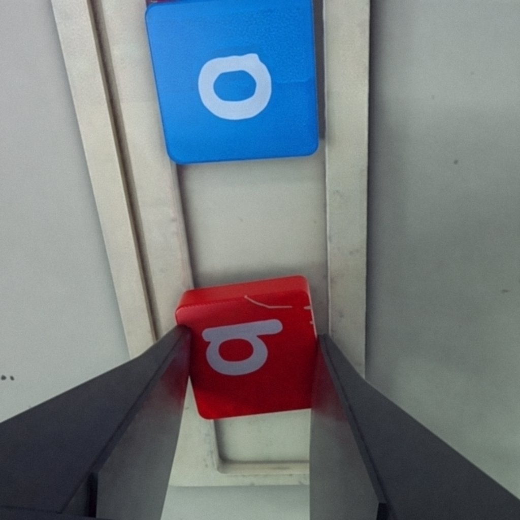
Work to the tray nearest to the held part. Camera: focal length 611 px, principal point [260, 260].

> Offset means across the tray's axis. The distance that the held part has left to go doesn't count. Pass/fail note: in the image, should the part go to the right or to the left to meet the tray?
To the right

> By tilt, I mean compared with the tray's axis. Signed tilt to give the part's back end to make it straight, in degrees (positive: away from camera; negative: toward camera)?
+7.9°

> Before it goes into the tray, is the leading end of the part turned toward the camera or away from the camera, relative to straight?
away

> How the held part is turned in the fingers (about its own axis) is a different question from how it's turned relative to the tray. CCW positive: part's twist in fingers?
+14.8°

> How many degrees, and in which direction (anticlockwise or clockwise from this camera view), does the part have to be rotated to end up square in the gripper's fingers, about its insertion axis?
14.8°, clockwise

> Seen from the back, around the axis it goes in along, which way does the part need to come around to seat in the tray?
Clockwise

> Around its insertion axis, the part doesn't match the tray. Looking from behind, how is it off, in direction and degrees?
Counter-clockwise by 5.6°
